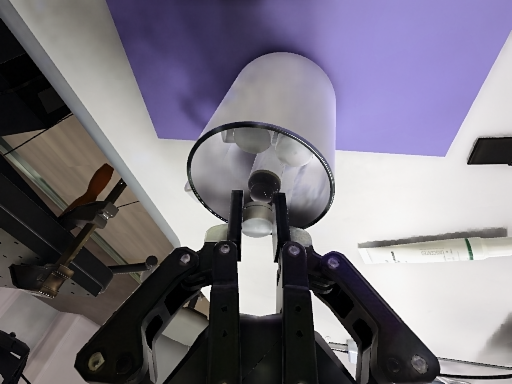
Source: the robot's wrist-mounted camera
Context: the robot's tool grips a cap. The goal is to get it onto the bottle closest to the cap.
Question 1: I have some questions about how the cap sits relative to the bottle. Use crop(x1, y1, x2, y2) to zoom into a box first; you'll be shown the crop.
crop(220, 150, 320, 250)
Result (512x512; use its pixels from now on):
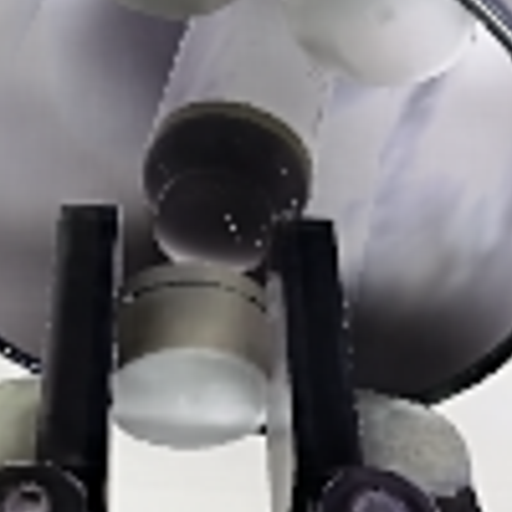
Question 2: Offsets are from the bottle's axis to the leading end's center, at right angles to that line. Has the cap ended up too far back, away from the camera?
No
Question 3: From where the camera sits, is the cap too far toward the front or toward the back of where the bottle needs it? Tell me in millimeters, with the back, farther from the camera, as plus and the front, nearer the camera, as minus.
-2 mm
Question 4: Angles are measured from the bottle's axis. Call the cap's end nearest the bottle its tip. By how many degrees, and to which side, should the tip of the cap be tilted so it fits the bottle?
12° to the right
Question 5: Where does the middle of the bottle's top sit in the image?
(210, 234)
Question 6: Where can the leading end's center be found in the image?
(188, 316)
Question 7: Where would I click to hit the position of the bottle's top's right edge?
(268, 250)
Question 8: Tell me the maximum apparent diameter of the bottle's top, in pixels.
118 px
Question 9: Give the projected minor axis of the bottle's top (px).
80 px
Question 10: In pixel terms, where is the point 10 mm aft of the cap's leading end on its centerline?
(189, 379)
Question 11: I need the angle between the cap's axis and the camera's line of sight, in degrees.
51°
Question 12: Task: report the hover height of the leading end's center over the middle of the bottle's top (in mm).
16 mm
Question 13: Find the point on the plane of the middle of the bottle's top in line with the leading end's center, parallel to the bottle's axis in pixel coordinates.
(213, 227)
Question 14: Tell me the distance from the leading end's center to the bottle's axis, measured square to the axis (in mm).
2 mm
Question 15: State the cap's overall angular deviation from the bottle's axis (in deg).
12°
